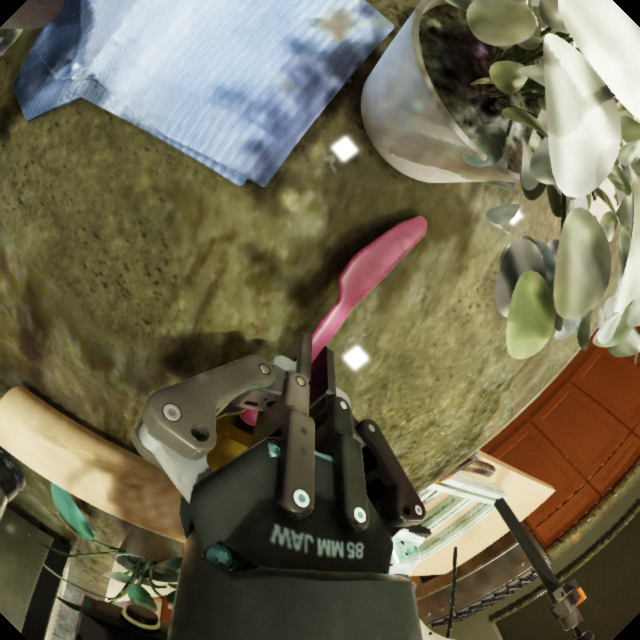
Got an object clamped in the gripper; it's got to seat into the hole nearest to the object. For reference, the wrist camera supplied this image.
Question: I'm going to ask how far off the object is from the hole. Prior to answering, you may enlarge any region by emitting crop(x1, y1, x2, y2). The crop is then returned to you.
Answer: crop(190, 370, 290, 470)
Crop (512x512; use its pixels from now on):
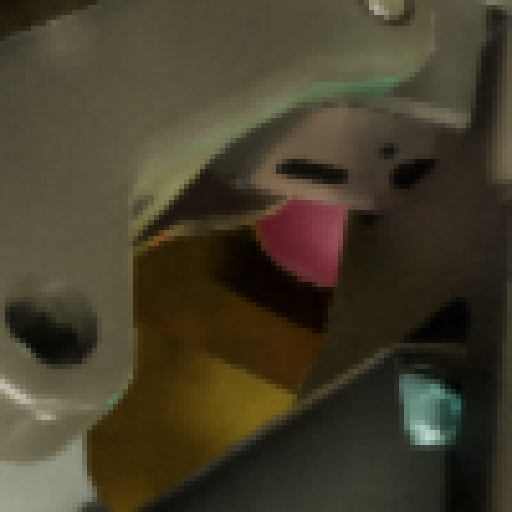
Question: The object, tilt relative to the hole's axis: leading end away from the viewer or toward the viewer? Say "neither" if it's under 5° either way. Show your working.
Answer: If it were straight, the object would be seen about 54° from end-on
It's seen about 67° from end-on
Its back end leans 67 - 54 = 13° away from the viewer, so its leading end points toward the viewer
Answer: Toward
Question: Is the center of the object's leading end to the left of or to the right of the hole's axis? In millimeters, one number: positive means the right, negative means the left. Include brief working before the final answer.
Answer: Leading end at (289, 273), hole at (278, 284)
Gap along the axis ≈ 2.3 mm
Pushed straight in, it lands at (280, 284)
Its miss has a component of 1.7 px to the right
Scale that way ≈ 8.24 px/mm
Offset = 1.7 / 8.24 = 0.2 mm
Answer: 0.2
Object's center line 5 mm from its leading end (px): (313, 244)
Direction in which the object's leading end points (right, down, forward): [-0.63, 0.77, -0.02]
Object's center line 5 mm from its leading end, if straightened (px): (310, 247)
